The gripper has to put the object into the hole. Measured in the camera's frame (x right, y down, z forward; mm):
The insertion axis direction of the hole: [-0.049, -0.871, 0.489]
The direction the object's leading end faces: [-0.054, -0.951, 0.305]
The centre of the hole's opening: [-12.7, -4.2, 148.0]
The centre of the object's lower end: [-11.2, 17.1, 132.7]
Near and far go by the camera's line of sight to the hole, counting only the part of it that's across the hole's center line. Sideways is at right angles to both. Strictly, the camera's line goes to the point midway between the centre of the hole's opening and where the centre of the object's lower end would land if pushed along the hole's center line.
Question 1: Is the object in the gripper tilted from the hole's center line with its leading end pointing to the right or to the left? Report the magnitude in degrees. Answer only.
1° left
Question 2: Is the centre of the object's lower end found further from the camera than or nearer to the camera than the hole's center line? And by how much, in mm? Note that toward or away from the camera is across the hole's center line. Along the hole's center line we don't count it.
3 mm nearer
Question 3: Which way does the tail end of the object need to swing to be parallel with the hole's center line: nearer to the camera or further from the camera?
nearer
